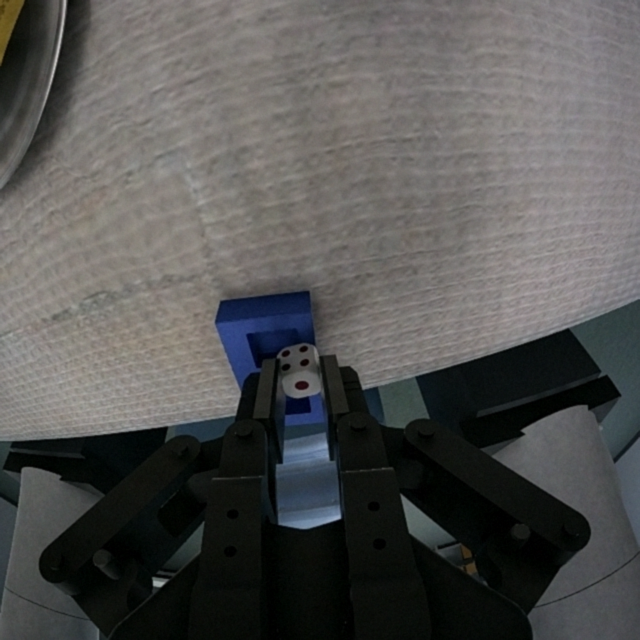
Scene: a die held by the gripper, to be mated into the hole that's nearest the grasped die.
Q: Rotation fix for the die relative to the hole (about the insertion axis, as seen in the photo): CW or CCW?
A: CW

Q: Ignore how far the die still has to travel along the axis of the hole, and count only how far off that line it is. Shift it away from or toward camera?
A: Toward

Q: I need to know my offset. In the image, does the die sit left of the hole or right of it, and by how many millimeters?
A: Right of it, 10.7 mm

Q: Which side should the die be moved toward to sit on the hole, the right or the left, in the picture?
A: left

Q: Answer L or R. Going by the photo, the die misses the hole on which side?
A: R

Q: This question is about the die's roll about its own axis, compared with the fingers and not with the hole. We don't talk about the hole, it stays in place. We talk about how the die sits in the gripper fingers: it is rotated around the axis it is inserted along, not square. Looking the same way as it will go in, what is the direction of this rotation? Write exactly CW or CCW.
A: CCW

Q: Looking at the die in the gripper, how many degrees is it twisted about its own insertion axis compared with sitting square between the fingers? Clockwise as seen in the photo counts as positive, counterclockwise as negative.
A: -13°
